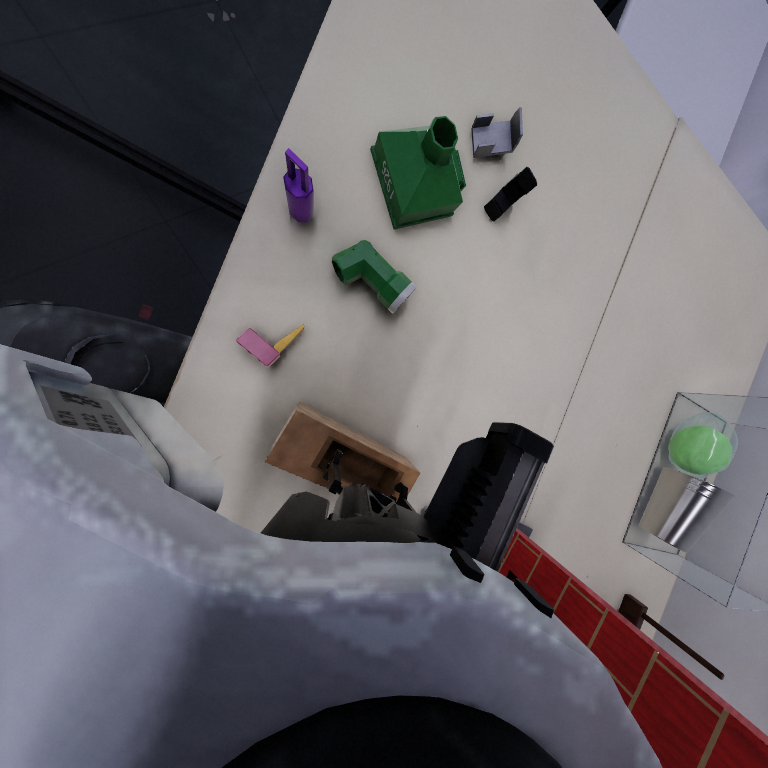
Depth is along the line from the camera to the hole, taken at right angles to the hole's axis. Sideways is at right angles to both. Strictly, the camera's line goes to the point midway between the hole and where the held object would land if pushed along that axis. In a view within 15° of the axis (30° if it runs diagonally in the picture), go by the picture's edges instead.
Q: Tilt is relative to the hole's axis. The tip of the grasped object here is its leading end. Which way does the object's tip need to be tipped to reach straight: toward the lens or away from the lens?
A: Toward the lens, by 9°.
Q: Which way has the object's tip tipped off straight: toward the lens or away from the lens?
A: Away from the lens, by 9°.
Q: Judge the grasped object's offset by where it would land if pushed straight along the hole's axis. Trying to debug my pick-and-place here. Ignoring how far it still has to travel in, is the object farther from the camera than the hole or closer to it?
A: Farther
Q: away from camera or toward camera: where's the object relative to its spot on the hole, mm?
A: away from camera, 3.6 mm
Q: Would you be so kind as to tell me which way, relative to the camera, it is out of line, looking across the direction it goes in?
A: Away from the camera
